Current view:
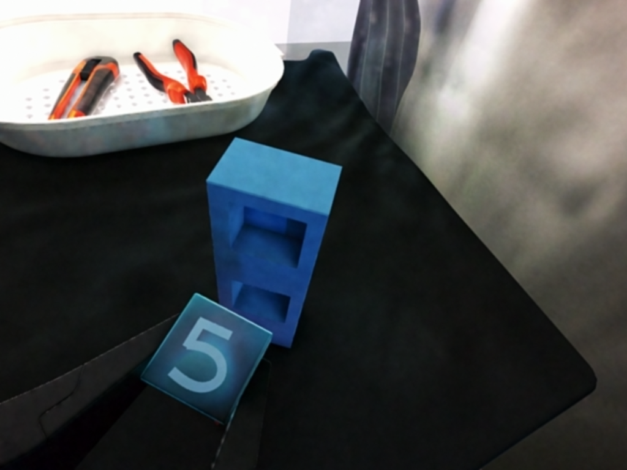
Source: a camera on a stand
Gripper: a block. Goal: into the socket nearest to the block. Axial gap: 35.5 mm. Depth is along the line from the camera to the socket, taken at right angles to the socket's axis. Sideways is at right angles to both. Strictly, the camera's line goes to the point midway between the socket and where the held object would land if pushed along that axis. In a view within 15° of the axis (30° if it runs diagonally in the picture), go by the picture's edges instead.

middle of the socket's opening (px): (265, 237)
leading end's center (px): (236, 319)
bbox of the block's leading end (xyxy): [195, 291, 273, 341]
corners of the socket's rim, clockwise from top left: (228, 201), (307, 223), (297, 268), (230, 250)
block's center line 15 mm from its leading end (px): (214, 357)
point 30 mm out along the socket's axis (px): (240, 297)
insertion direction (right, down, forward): [0.22, -0.73, 0.65]
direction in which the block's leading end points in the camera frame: [0.44, -0.81, 0.40]
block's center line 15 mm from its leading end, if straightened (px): (221, 357)
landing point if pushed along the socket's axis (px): (265, 247)

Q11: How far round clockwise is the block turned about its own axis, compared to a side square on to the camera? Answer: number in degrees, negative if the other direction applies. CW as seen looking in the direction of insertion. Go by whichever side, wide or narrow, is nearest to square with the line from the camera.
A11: -7

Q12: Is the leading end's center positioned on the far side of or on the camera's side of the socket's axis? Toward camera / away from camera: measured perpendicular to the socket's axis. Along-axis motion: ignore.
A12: far side

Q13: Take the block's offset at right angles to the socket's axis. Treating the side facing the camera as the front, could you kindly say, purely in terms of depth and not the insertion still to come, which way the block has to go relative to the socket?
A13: Toward the front

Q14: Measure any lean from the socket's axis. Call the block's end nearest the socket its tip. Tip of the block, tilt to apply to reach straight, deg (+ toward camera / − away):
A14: -18°

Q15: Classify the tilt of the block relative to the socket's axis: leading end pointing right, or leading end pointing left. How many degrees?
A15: right, 8°

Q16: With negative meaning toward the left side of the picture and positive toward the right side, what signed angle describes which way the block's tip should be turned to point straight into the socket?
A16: -8°

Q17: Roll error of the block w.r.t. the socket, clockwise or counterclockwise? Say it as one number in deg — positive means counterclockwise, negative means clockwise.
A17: -5
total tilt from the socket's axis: 20°
